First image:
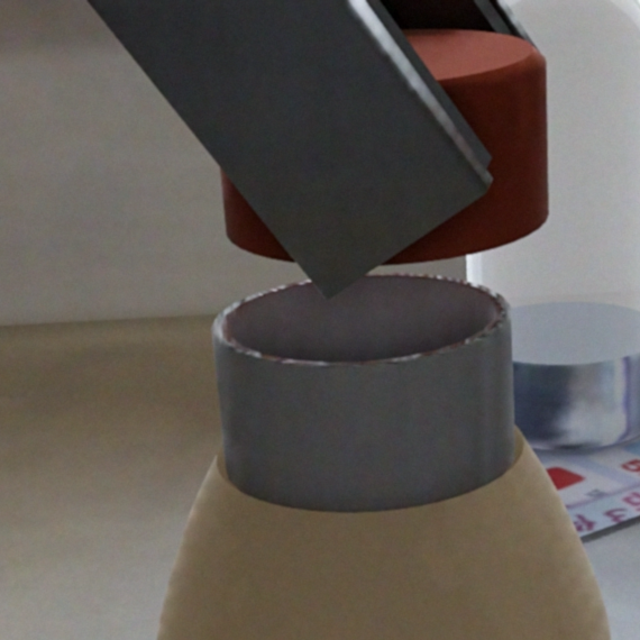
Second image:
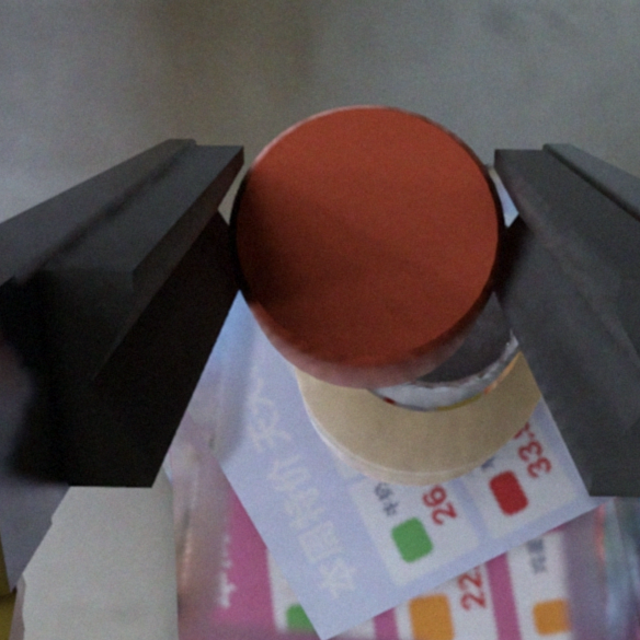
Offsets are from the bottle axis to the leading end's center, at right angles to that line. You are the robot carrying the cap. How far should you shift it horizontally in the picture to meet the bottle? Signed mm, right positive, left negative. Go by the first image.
-4 mm
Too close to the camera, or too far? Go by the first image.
Too far.
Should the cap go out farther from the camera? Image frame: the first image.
No
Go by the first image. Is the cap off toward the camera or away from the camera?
away from the camera
